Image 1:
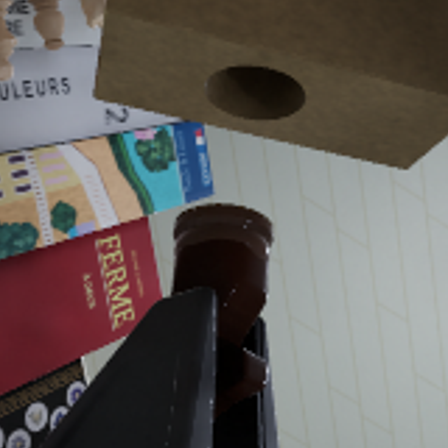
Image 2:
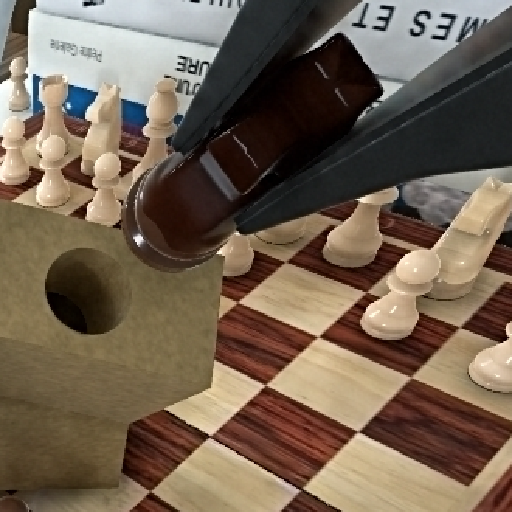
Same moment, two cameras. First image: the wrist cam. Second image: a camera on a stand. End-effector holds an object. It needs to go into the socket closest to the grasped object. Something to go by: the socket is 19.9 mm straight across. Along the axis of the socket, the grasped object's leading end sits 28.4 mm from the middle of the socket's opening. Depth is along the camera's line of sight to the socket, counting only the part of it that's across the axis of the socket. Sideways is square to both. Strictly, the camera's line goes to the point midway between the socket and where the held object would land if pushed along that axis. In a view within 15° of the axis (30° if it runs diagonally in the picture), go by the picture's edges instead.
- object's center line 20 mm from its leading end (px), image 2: (242, 160)
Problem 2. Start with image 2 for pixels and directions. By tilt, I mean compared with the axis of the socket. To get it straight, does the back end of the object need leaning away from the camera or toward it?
Away from the camera
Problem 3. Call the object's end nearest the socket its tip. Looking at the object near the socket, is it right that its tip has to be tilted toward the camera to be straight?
Yes
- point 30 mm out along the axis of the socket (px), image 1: (234, 237)
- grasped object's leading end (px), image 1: (223, 227)
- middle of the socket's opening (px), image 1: (254, 94)
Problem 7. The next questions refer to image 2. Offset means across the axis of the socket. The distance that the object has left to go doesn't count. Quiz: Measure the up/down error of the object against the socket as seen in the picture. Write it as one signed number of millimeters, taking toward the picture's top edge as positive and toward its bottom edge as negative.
-1.5 mm
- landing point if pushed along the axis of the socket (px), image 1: (243, 93)
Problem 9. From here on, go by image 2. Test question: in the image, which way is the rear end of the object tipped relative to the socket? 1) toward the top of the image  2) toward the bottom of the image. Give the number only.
2
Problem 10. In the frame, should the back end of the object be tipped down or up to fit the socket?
up
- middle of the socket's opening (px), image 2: (88, 290)
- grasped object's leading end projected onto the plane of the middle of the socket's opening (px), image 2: (98, 290)
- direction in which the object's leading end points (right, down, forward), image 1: [0.07, -0.92, 0.40]
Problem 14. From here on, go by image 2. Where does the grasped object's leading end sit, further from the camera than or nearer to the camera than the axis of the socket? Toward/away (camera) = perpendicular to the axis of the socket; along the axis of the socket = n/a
further
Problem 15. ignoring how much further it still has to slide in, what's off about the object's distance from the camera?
it's too far
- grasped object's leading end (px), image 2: (171, 220)
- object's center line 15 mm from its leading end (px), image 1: (219, 302)
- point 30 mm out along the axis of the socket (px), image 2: (165, 215)
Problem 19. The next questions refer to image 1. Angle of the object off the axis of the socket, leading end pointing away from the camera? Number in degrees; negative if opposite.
+7
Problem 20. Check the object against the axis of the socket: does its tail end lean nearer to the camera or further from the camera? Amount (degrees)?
7° nearer
